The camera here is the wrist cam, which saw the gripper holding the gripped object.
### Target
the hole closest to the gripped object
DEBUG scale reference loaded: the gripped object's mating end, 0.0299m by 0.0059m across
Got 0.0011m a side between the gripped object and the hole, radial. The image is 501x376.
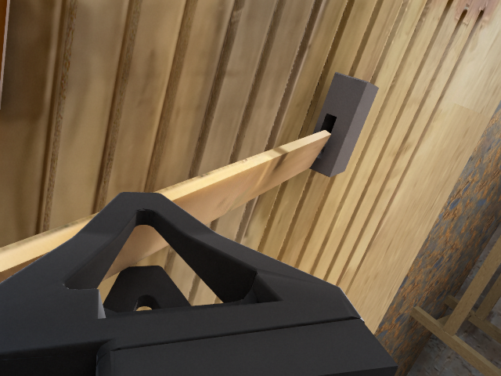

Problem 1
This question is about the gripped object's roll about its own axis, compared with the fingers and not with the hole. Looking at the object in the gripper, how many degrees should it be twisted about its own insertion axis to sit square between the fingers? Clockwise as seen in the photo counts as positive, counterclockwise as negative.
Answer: -12°
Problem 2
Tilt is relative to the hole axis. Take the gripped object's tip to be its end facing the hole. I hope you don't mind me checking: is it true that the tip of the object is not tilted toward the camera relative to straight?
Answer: No
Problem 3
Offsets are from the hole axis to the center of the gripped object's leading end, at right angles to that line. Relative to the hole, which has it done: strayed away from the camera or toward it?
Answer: away
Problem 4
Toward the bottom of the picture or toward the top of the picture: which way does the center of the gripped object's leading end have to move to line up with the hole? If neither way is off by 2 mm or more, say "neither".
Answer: up
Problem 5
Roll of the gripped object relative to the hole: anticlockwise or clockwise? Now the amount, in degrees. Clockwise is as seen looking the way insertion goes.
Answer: clockwise, 14 deg
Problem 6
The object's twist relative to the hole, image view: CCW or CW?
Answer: CW
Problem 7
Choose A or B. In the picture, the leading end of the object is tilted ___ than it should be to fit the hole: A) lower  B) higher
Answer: B
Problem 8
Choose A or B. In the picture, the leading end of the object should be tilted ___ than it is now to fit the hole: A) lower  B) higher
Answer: A
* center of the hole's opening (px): (323, 136)
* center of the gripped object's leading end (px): (317, 149)
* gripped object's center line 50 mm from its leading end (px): (285, 164)
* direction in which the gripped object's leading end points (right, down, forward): [0.55, -0.27, 0.79]
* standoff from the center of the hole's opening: 3.9 mm
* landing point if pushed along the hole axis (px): (319, 148)
